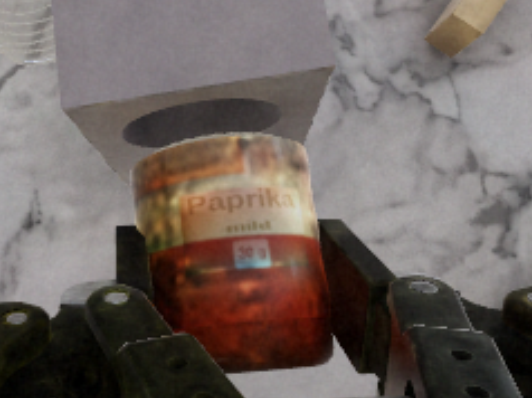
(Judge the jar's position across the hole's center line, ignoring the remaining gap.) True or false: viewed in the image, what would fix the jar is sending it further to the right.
False
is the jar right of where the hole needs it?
yes
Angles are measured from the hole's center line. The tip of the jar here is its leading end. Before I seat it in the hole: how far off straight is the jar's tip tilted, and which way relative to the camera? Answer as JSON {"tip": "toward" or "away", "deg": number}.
{"tip": "away", "deg": 4}
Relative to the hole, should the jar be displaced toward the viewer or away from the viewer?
Away from the viewer
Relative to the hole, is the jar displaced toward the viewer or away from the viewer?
Toward the viewer
